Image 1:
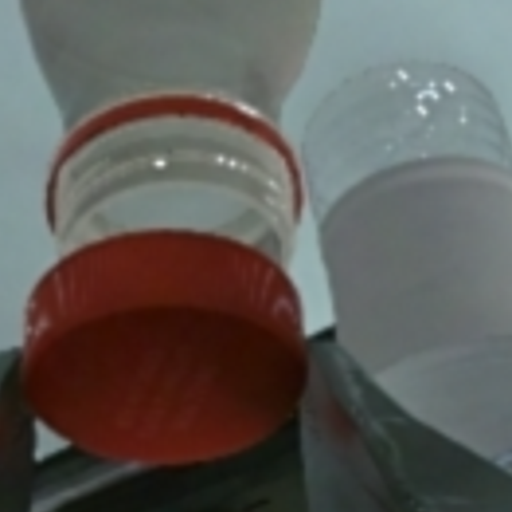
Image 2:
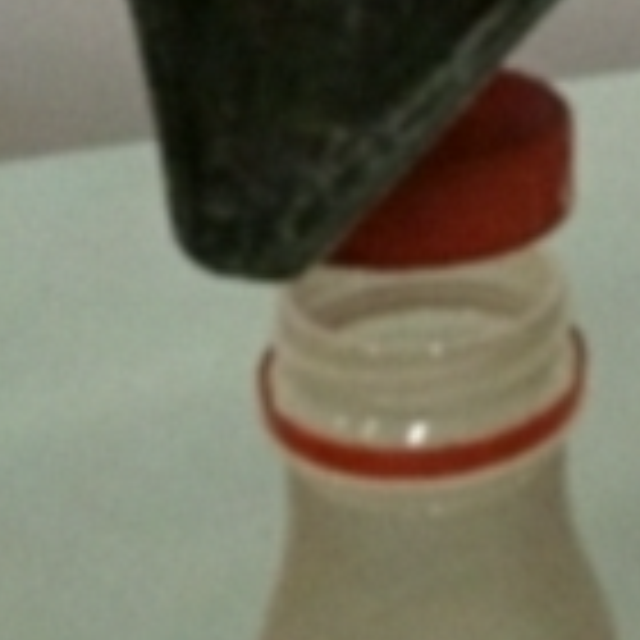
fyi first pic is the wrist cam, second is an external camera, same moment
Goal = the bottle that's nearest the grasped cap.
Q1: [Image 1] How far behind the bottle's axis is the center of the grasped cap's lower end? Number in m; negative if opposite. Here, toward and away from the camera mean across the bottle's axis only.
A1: +0.002
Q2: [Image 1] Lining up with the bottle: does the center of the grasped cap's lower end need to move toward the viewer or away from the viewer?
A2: toward
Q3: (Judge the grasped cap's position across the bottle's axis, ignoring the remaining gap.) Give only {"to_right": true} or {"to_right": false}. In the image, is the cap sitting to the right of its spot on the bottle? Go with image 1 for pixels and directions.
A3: {"to_right": false}
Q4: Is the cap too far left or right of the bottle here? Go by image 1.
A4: left
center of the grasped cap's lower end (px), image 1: (163, 325)
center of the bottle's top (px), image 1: (176, 263)
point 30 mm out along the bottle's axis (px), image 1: (182, 441)
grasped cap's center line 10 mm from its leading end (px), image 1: (165, 383)
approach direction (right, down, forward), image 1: [-0.03, -0.77, 0.64]
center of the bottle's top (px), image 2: (423, 276)
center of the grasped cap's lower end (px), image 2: (409, 195)
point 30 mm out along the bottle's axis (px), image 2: (417, 38)
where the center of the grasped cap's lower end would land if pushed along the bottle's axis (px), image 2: (411, 267)
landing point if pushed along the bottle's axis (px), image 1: (162, 273)
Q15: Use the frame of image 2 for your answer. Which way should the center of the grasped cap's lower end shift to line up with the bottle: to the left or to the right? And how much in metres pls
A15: 0.001 m right
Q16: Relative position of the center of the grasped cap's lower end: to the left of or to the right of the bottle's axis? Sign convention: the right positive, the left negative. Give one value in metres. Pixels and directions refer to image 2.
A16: -0.001
